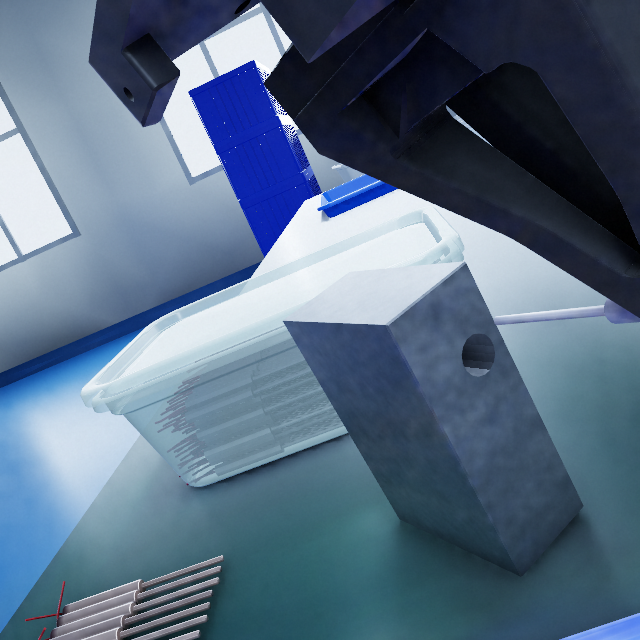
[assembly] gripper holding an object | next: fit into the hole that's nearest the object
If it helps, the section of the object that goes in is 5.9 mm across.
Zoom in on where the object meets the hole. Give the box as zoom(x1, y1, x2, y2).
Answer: zoom(420, 210, 610, 400)
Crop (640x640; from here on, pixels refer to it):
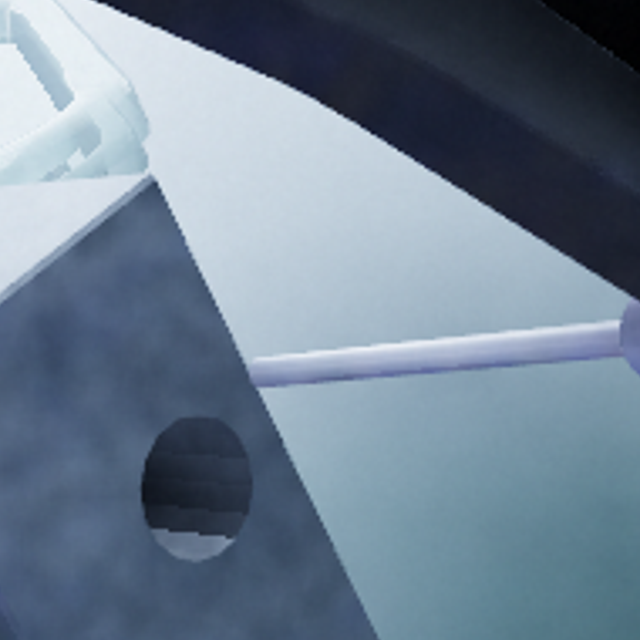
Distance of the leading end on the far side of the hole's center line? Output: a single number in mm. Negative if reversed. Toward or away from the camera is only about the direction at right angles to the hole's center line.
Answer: -2.4
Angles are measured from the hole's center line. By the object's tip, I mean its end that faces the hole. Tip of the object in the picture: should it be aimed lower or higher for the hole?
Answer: higher
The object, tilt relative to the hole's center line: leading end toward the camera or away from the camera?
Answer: away
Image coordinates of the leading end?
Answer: [257, 373]
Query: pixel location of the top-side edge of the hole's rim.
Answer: [201, 413]
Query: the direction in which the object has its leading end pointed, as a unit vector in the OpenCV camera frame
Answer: [-0.43, 0.06, 0.90]
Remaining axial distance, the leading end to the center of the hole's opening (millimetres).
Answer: 8.5 mm
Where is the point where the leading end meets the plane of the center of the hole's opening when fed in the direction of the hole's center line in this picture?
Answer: [180, 371]
